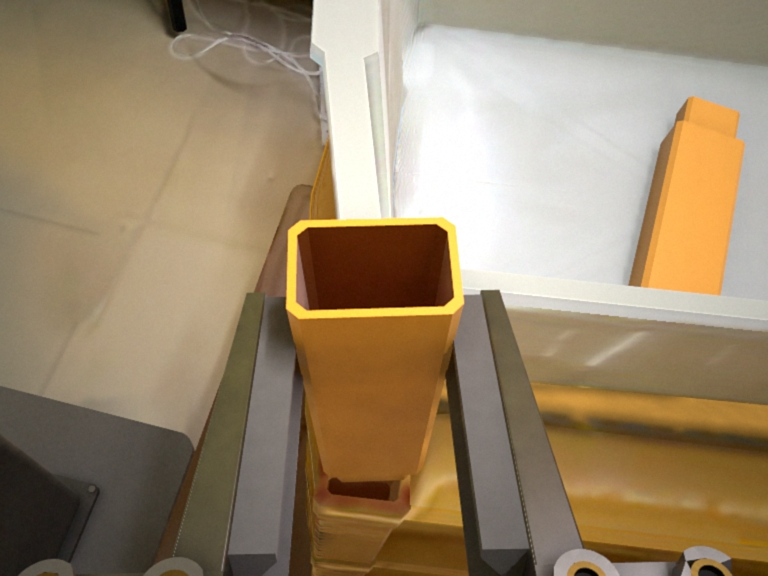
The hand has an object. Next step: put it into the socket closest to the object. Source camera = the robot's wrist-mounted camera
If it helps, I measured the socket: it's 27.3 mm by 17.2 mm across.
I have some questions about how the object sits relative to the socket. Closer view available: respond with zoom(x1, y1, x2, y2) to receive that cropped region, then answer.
zoom(280, 320, 480, 520)
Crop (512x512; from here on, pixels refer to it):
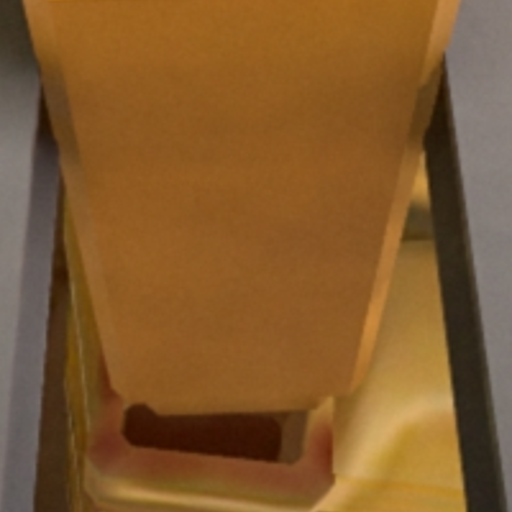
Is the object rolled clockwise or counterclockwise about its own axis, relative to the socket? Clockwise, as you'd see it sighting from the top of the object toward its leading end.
counterclockwise
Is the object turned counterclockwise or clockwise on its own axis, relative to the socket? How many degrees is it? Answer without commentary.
8° counterclockwise
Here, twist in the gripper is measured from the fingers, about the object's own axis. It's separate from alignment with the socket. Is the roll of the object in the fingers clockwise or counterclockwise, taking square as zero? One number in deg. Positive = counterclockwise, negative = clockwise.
1
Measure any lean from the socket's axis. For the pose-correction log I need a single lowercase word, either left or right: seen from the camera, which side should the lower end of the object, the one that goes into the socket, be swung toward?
left
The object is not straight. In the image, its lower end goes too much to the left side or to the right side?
right
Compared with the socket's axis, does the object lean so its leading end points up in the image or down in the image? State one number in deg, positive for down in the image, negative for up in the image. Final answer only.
0
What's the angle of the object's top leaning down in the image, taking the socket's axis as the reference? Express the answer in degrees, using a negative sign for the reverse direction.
0
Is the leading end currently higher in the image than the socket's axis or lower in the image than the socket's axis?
higher
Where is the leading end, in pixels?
(236, 356)
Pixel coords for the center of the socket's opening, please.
(218, 396)
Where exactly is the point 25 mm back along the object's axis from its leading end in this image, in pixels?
(236, 305)
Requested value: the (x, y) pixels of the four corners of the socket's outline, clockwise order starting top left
(132, 327), (315, 349), (305, 467), (117, 445)
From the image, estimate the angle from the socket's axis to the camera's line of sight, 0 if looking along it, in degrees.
14
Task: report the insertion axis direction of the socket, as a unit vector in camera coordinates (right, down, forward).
[-0.10, 0.47, 0.88]
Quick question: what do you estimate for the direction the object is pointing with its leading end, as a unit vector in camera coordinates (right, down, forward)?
[-0.02, 0.48, 0.88]
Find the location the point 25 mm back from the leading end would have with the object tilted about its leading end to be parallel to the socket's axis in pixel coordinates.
(252, 307)
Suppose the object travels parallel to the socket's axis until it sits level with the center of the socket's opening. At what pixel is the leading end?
(232, 367)
